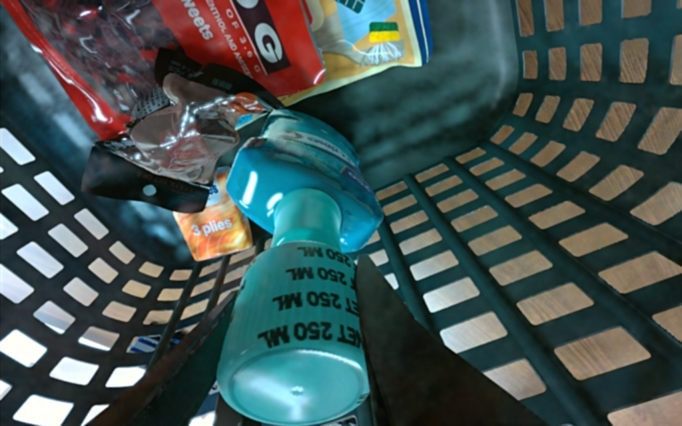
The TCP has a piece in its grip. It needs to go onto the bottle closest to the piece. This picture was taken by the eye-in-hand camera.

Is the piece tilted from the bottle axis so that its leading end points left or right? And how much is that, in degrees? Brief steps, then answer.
Leading end at (304, 286)
20 mm back along its center line: (300, 351)
If it were straight, that would be at (301, 349)
The difference has a component of 1.1 px left
At about 4.6 px/mm, that's 1.1 / 4.6 = 0.2 mm
Its rear end leans asin(0.2 / 20) = 1° that way, so its leading end points right
=> right, 1°
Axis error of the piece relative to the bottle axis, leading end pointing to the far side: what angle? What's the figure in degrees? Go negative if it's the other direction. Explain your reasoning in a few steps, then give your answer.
If it were straight, the piece would be seen about 42° from end-on
It's seen about 44° from end-on
Its rear end leans 44 - 42 = 2° to the far side, so its leading end points to the near side
=> -2
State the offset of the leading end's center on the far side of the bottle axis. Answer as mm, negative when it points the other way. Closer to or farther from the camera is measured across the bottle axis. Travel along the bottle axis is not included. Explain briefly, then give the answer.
Leading end at (304, 286), bottle at (306, 261)
Gap along the axis ≈ 15.1 mm
Pushed straight on, it lands at (305, 254)
Its miss has a component of 6.5 px to the near side
Scale that way ≈ 2.48 px/mm
Offset = 6.5 / 2.48 = 2.6 mm
=> -2.6
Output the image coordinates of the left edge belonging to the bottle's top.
(268, 260)
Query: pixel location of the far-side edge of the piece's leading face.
(302, 326)
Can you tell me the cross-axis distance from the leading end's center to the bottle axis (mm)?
2.6 mm
